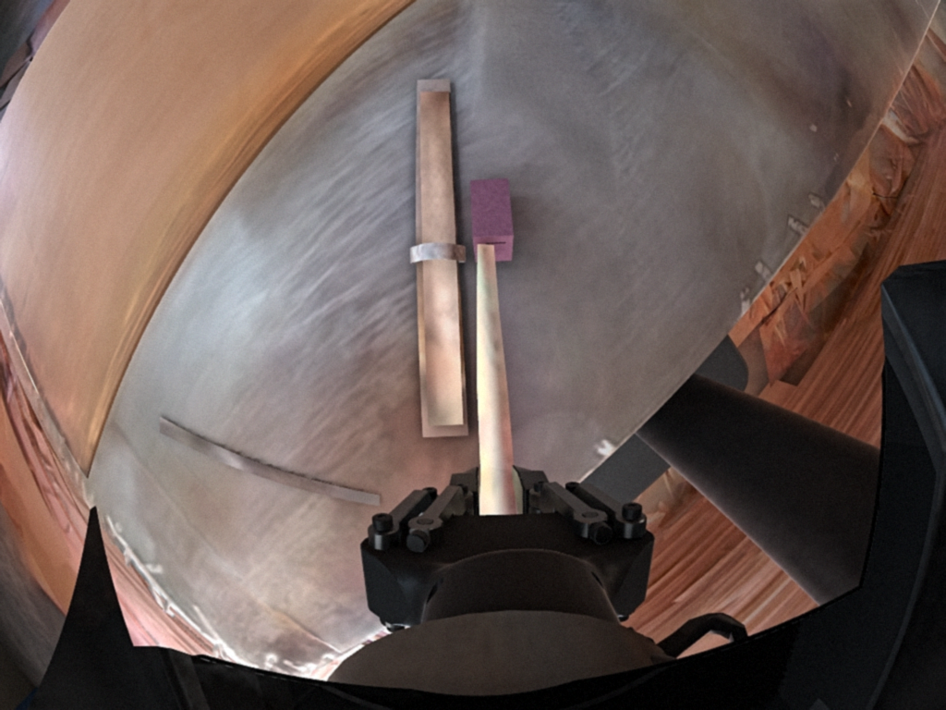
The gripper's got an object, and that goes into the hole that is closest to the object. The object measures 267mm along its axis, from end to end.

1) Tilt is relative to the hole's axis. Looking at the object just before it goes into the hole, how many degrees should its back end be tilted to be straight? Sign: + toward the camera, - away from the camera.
-9°
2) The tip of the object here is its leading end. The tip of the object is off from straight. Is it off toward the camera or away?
away
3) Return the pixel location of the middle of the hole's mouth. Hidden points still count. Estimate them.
(495, 243)
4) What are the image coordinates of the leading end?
(485, 244)
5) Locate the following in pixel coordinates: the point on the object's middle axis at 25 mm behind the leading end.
(487, 273)
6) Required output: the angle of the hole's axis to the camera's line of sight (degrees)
61
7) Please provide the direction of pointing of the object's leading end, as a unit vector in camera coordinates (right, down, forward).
[-0.02, -0.92, 0.39]
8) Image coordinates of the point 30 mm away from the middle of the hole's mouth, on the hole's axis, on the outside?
(498, 280)
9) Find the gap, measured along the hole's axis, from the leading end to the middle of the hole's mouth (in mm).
1.1
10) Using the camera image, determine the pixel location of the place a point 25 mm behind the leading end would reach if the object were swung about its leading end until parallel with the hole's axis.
(487, 275)
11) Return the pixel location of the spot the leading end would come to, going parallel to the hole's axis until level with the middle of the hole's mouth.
(485, 243)
